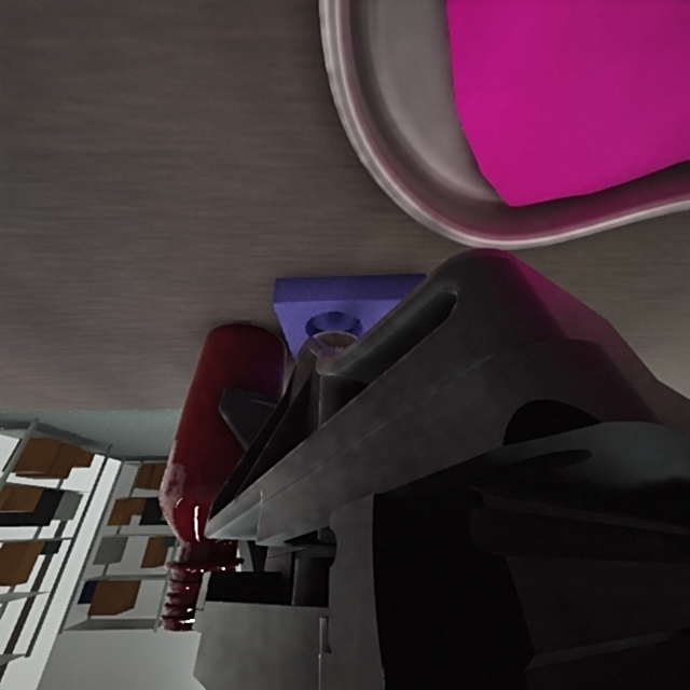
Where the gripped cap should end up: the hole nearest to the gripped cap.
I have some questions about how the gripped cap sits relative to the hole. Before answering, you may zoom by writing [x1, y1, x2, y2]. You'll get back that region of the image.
[280, 280, 390, 390]
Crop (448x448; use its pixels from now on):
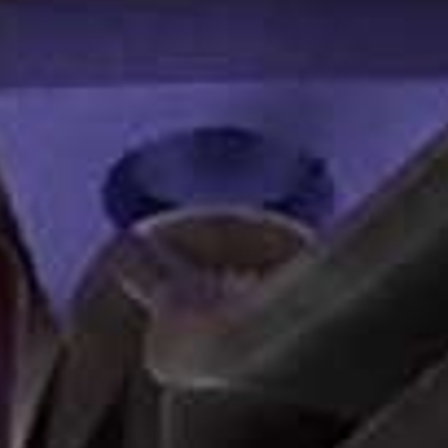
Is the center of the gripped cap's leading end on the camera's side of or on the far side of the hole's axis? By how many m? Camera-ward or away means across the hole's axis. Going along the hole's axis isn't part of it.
Camera's side, 0.0006 m
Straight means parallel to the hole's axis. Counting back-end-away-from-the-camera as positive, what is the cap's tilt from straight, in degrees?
-8 degrees
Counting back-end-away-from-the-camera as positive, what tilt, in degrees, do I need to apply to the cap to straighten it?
8 degrees
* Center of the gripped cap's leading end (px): [218, 284]
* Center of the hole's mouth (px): [219, 201]
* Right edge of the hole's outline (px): [336, 202]
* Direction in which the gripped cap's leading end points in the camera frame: [-0.04, -0.77, 0.64]
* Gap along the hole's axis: 0.0131 m
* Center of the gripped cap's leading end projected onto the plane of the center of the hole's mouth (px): [219, 198]
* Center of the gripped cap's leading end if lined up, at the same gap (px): [218, 287]
